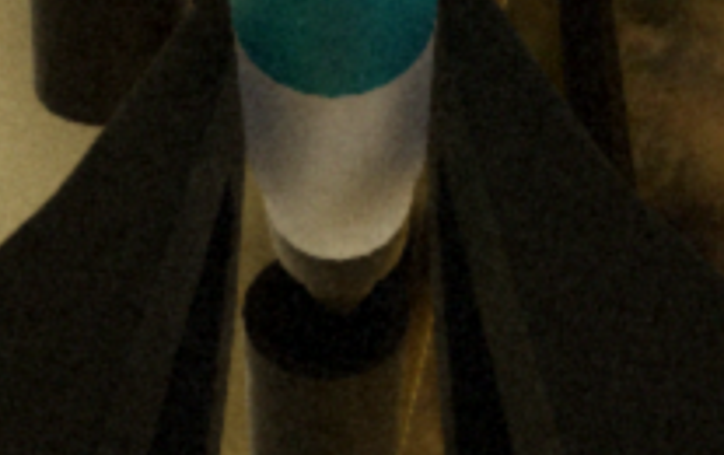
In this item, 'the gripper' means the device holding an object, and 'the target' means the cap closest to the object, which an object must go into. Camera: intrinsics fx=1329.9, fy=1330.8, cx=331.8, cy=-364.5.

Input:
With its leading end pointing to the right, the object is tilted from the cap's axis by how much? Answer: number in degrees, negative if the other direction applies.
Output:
+1

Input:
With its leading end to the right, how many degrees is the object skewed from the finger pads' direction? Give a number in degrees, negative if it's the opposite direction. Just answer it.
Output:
+1

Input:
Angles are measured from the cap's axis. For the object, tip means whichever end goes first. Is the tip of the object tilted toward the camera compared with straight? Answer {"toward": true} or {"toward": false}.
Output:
{"toward": false}

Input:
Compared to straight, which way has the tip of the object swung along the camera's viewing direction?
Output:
Away from the camera

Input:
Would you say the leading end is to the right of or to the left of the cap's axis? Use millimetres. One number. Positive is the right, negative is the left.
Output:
+1.5

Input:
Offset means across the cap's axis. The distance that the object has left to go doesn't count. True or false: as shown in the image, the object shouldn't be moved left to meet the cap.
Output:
False

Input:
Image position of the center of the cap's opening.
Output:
(325, 309)

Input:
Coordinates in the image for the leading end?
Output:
(340, 303)

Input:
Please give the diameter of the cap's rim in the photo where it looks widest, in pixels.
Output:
135 px

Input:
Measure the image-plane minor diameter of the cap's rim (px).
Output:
107 px

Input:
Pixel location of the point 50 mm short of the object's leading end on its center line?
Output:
(335, 47)

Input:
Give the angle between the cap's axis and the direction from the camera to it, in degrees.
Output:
45°

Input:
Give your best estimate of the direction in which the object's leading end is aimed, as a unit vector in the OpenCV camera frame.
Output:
[0.01, 0.74, 0.67]

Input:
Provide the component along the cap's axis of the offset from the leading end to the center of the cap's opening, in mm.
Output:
1.2 mm

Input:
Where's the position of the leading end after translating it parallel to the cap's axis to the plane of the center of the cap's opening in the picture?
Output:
(340, 313)
